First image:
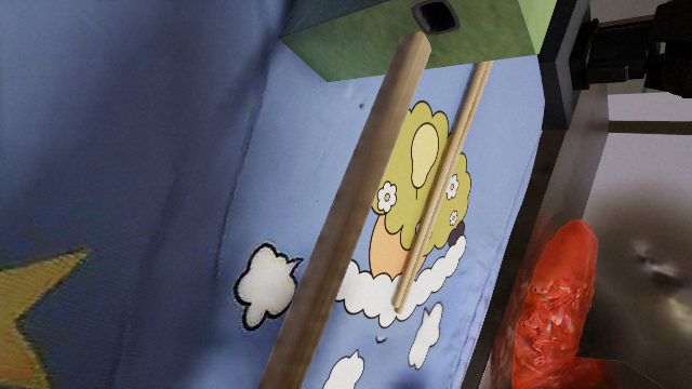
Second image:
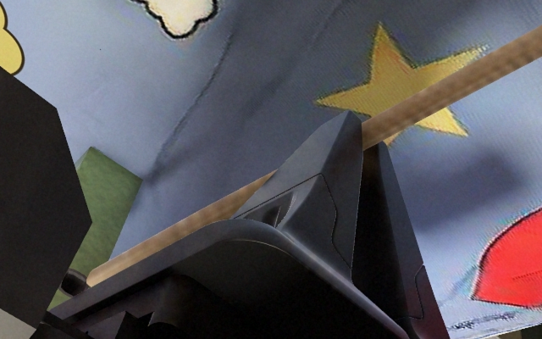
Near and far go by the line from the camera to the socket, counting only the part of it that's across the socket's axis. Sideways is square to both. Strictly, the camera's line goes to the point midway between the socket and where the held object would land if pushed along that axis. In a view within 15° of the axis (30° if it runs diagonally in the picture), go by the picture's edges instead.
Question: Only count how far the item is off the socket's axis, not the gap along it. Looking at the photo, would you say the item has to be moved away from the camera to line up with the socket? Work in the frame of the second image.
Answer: No
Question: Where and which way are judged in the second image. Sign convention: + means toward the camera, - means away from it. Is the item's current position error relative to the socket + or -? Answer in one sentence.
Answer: The error is -.
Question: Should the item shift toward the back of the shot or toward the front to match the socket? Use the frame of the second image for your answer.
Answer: Toward the front
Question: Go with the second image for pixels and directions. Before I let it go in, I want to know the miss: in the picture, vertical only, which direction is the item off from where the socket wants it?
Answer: Down
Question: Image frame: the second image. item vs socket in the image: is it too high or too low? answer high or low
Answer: low
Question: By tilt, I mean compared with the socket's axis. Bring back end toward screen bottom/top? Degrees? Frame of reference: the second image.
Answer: Toward screen top, 5°
